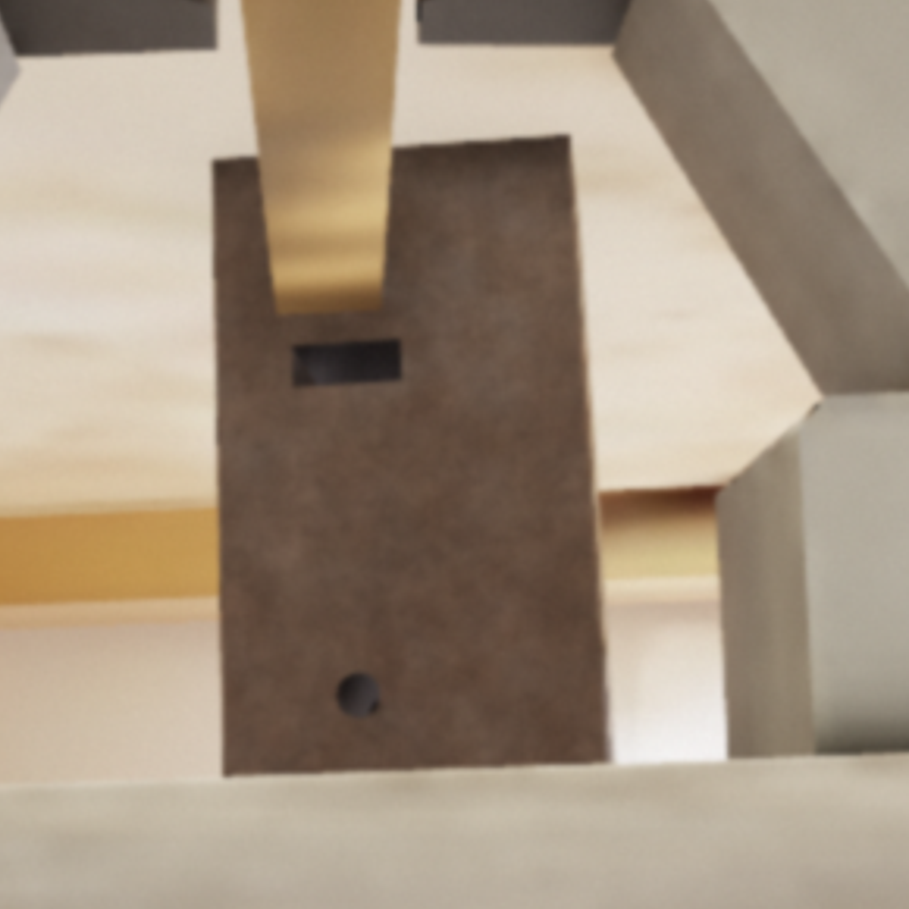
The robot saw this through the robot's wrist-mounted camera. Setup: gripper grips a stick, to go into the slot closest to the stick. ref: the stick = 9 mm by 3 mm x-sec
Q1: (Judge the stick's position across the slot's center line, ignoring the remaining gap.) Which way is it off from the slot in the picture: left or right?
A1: Left
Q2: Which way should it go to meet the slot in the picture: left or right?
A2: Right
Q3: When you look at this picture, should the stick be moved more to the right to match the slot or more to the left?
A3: right
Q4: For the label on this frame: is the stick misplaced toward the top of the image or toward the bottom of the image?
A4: Top
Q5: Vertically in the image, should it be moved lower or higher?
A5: Lower
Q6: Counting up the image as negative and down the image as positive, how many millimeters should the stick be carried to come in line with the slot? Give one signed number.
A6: +4 mm
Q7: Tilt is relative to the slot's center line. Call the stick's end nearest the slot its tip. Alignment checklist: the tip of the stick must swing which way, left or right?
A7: right
